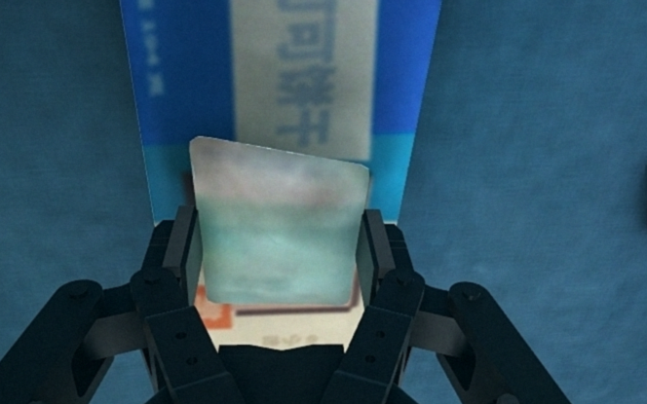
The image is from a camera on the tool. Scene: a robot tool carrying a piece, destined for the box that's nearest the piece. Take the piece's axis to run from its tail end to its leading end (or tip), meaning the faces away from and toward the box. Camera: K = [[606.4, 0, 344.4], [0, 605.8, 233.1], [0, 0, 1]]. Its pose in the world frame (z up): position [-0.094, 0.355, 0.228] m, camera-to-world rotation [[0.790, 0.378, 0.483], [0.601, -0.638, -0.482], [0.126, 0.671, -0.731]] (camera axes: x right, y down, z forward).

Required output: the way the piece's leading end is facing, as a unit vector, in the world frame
[-0.01, 0.13, -0.99]
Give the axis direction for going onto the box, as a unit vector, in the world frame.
[0.00, 0.00, -1.00]
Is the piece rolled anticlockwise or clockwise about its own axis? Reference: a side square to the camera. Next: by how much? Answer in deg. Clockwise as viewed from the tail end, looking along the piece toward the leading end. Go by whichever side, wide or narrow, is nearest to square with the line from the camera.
1° clockwise
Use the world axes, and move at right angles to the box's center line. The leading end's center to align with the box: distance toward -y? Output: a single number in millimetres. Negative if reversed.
-1.0
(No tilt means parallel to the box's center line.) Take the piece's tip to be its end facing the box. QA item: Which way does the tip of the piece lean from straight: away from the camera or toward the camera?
The tip leans 6° toward the camera.
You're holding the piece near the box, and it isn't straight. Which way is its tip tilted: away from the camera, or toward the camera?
toward
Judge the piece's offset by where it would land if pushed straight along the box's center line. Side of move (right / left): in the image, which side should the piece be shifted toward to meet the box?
Right
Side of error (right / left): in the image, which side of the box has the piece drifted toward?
Left
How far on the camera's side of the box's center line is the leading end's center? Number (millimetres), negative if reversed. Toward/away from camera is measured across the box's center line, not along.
-0.7
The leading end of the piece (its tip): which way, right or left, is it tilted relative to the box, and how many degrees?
Right, 4°
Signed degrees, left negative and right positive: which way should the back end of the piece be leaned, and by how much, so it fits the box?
+4°
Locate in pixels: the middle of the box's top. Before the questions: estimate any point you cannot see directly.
(280, 193)
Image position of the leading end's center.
(281, 231)
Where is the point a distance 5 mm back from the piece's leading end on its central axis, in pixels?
(281, 242)
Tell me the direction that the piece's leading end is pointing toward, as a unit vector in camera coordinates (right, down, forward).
[-0.06, -0.75, 0.66]
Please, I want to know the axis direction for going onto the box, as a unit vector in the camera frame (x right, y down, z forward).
[-0.13, -0.67, 0.73]
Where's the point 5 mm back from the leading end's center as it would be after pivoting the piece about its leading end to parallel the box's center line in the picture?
(282, 241)
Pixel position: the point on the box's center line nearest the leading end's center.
(283, 230)
